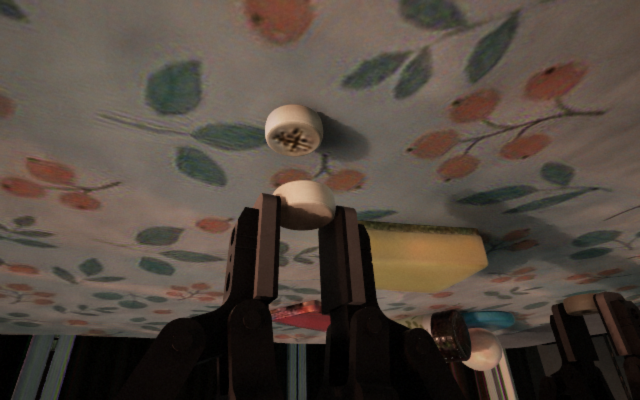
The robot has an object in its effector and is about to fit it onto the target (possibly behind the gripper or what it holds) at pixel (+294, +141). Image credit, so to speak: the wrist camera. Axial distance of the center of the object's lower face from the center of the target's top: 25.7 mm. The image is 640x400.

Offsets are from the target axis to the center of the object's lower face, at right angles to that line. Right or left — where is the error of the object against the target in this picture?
Right
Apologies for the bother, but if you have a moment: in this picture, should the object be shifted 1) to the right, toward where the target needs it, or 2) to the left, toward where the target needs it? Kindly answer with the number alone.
2
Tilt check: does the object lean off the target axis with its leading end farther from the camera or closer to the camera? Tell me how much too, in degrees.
1° farther
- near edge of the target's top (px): (293, 121)
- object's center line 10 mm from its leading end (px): (303, 218)
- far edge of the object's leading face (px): (302, 210)
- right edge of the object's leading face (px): (333, 194)
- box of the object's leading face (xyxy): [272, 178, 333, 209]
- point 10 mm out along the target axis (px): (294, 160)
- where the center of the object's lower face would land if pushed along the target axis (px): (302, 143)
